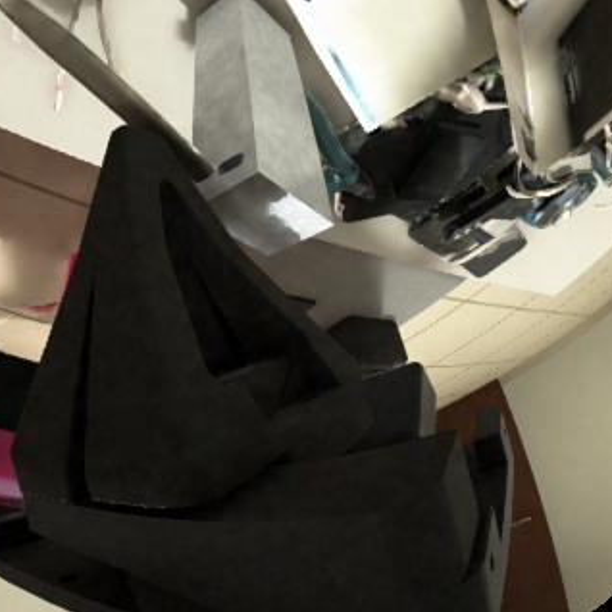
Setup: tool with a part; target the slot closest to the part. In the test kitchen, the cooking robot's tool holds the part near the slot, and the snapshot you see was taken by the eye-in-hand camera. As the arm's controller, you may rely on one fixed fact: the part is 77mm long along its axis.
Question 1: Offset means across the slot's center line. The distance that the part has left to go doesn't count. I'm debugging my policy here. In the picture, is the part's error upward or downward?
Downward
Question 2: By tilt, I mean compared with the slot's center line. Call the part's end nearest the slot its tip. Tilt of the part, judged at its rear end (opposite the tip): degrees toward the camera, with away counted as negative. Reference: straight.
-14°
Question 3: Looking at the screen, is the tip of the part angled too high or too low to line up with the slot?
Too low
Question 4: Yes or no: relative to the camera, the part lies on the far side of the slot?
Yes
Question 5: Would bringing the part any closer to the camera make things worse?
No
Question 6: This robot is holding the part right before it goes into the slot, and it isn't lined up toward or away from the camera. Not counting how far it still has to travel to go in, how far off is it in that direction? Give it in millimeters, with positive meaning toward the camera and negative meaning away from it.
-1.9 mm
